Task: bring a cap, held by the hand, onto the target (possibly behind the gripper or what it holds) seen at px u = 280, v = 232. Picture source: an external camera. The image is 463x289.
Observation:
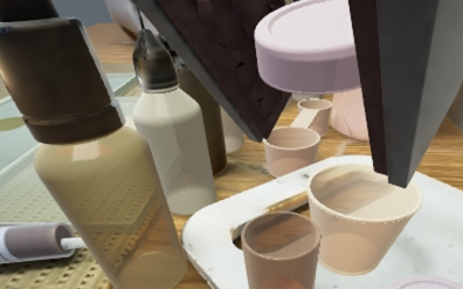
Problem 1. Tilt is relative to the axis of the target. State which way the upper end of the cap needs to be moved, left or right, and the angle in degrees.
Right, 6 degrees

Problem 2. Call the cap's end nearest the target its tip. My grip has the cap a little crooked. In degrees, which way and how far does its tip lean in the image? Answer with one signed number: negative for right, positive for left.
-6°

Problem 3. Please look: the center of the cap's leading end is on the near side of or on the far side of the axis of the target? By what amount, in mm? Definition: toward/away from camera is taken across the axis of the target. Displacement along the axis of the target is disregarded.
Near side, 1 mm

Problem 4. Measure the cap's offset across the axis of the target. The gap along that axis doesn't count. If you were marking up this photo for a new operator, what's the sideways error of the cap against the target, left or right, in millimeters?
Right, 8 mm

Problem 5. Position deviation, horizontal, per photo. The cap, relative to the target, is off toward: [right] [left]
Right

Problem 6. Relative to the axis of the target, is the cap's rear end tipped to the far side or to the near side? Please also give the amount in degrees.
Near side, 10 deg

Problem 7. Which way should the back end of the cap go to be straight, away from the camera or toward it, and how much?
Away from the camera, 10 degrees.
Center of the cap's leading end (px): (328, 60)
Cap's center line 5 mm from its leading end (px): (329, 22)
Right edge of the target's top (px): (321, 234)
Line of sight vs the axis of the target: 52 deg
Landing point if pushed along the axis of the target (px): (310, 236)
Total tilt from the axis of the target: 11 deg
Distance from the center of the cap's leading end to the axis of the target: 8 mm
